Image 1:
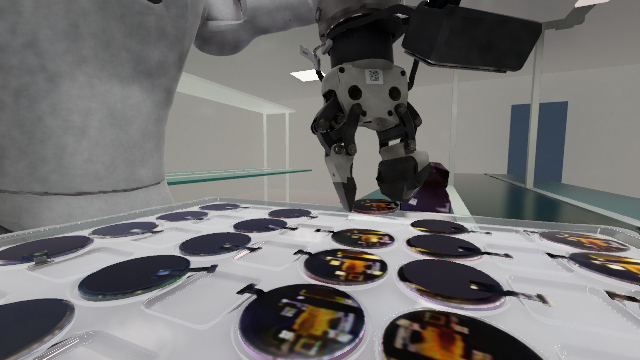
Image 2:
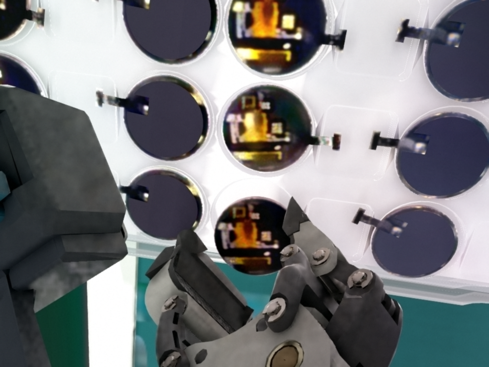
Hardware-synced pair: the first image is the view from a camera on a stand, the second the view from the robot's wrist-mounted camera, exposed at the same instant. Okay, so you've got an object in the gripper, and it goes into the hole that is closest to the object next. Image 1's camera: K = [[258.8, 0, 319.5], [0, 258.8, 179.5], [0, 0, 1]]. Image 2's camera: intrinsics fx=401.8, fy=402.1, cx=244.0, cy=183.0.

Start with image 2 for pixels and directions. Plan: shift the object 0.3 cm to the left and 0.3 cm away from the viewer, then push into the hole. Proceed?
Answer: No. That move goes the wrong way. Tilt the object's back end 5.2° away from the viewer, pivoting on its leading end. Shift the object 0.3 cm to the left and 0.3 cm toward the viewer. Then slide it straight in.
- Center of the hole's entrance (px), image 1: (375, 221)
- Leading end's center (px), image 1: (373, 207)
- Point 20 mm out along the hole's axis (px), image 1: (376, 199)
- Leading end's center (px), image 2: (256, 235)
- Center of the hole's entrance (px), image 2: (254, 219)
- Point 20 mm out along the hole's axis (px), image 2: (251, 237)
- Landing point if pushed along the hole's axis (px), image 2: (258, 224)
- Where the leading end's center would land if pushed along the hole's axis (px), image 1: (373, 220)
